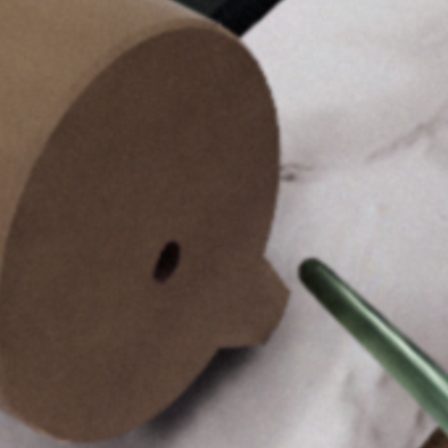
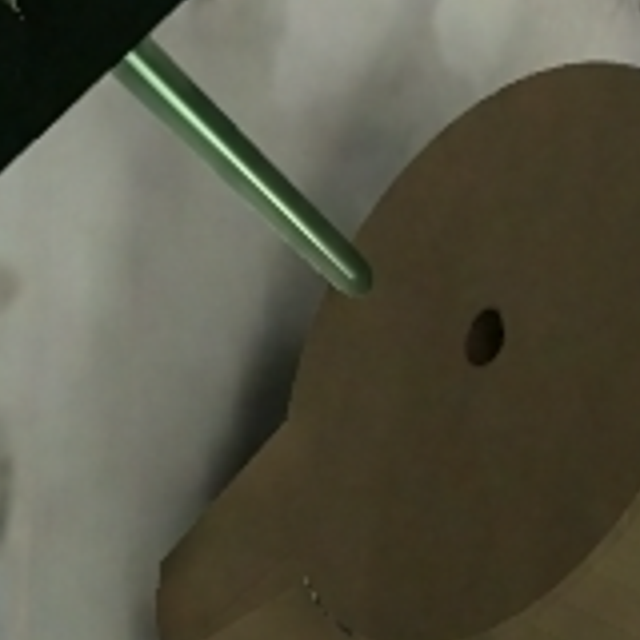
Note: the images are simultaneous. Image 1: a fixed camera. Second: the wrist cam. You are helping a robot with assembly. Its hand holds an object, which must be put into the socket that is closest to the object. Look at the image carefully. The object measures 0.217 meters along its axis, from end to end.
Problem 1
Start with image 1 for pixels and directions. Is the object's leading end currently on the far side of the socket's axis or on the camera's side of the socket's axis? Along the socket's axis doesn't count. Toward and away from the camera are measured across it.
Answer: Camera's side
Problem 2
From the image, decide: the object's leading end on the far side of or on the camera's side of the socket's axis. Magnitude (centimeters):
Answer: 0.31 cm to the camera's side
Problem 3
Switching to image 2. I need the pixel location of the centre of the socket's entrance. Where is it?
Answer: [484, 337]
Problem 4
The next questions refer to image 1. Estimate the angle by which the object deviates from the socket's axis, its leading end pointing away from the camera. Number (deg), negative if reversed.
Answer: 6
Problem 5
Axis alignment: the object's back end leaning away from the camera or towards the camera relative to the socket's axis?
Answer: Towards
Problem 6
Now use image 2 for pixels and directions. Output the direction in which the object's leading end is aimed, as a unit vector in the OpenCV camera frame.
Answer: [0.71, 0.68, 0.18]
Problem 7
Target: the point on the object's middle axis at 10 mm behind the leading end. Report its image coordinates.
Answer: [265, 193]
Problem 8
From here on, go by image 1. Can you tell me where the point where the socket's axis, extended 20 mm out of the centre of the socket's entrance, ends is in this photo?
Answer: [322, 347]
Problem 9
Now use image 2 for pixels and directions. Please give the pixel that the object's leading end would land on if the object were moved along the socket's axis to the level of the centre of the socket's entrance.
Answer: [530, 380]
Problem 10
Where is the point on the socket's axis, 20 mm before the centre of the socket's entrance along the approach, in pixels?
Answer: [274, 219]
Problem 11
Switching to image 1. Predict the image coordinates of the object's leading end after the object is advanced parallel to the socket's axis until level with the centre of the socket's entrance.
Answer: [178, 196]
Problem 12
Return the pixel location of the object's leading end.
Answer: [302, 263]
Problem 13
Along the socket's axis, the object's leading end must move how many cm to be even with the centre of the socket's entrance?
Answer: 1.52 cm
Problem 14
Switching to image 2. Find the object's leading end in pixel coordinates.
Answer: [368, 289]
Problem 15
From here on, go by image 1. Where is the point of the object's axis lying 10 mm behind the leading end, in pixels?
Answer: [370, 328]
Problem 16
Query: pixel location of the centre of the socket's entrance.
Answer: [167, 262]
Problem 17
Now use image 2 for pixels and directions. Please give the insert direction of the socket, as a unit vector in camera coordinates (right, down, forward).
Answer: [0.78, 0.50, 0.36]
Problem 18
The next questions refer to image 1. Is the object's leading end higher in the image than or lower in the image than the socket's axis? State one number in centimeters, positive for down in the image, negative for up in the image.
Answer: -0.66
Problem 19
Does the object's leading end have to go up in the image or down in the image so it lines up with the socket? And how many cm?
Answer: 0.66 cm down
